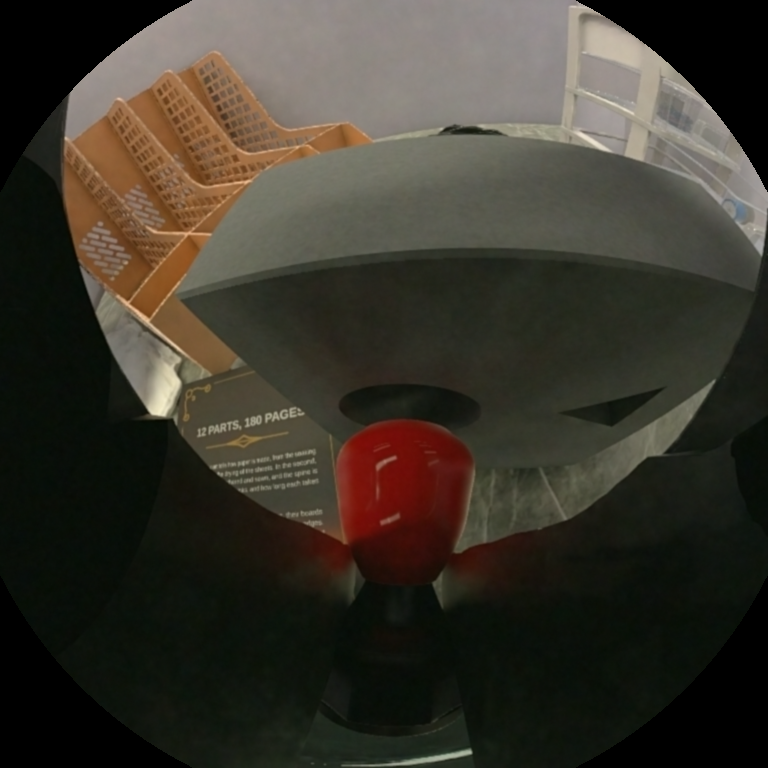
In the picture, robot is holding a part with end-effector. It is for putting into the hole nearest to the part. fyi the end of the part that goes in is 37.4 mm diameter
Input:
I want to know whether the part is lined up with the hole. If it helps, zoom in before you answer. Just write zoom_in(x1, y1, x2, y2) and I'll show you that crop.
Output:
zoom_in(110, 298, 580, 768)
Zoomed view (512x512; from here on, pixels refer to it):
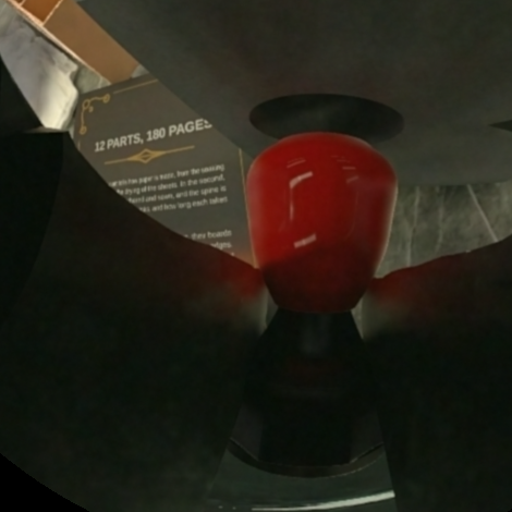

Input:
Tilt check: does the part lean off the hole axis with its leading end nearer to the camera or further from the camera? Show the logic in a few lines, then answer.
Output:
Leading end at x=323, y=146
50 mm back along its center line: x=312, y=341
If it were straight, that would be at x=309, y=336
The difference has a component of 5.4 px nearer to the camera
At about 1.22 px/mm, that's 5.4 / 1.22 = 4.4 mm
Its rear end leans asin(4.4 / 50) = 5° that way, so its leading end points further from the camera
So: further

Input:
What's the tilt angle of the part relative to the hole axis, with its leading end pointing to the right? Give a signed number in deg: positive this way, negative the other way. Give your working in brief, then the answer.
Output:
Leading end at x=323, y=146
50 mm back along its center line: x=312, y=341
If it were straight, that would be at x=309, y=336
The difference has a component of 3.2 px to the right
At about 4.22 px/mm, that's 3.2 / 4.22 = 0.8 mm
Its rear end leans asin(0.8 / 50) = 1° that way, so its leading end points to the left
So: -1

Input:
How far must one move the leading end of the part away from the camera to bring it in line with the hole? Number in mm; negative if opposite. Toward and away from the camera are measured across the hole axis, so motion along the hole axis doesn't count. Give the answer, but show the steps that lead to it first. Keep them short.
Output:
Leading end at x=323, y=146, hole at x=326, y=126
Gap along the axis ≈ 4.5 mm
Pushed straight in, it lands at x=324, y=130
Its miss has a component of 3.5 px further from the camera
Scale that way ≈ 1.23 px/mm
Offset = 3.5 / 1.23 = 2.8 mm
So: -2.8
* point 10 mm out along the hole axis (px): x=324, y=164
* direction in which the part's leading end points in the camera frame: [0.07, -0.86, 0.50]
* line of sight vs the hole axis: 71°
